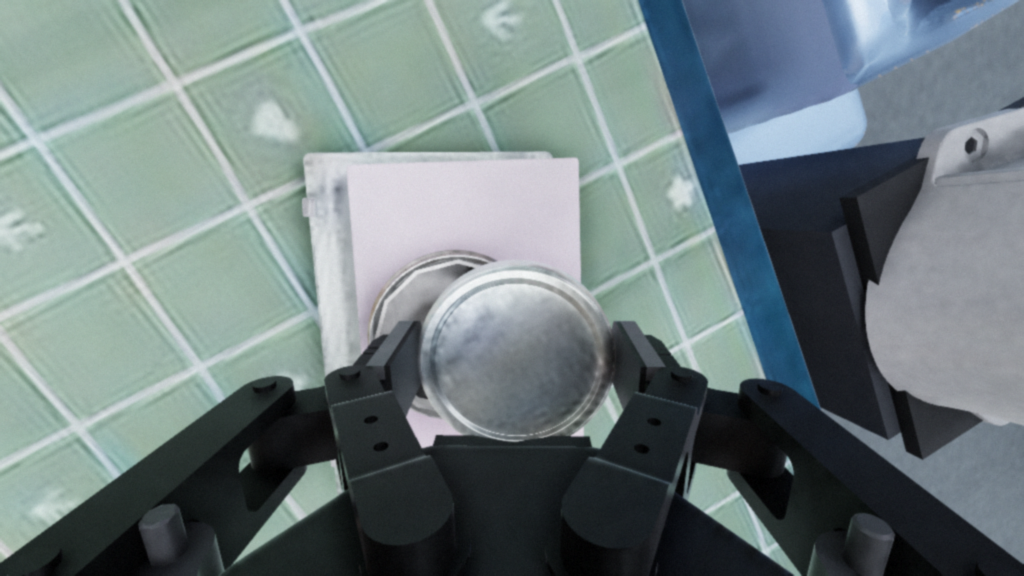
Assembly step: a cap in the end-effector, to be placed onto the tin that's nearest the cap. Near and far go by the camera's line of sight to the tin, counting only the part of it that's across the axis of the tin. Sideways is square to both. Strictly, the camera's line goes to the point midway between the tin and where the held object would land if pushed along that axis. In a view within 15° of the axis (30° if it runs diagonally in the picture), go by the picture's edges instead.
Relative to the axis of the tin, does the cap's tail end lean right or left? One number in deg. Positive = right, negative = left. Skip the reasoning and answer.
-14
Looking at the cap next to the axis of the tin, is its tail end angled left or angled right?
left
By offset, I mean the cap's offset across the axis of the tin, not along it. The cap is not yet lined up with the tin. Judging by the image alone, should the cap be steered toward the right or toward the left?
Toward the left
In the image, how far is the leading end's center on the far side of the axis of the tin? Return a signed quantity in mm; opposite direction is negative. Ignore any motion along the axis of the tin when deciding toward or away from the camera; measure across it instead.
9.7
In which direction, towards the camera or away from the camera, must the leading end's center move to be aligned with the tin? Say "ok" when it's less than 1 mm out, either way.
towards
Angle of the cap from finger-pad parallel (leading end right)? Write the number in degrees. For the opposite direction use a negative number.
0
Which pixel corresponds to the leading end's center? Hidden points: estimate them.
(516, 353)
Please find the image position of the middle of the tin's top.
(457, 339)
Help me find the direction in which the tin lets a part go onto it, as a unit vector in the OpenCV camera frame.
[-0.21, -0.17, 0.96]
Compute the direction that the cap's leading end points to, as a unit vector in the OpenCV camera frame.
[0.02, -0.23, 0.97]
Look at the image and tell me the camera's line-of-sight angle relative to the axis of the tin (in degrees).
17°
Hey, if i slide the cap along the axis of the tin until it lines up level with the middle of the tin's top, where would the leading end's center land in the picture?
(507, 340)
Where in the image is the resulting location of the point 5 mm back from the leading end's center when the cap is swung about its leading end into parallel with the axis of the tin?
(519, 357)
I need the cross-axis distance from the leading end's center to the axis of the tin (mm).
19.3 mm
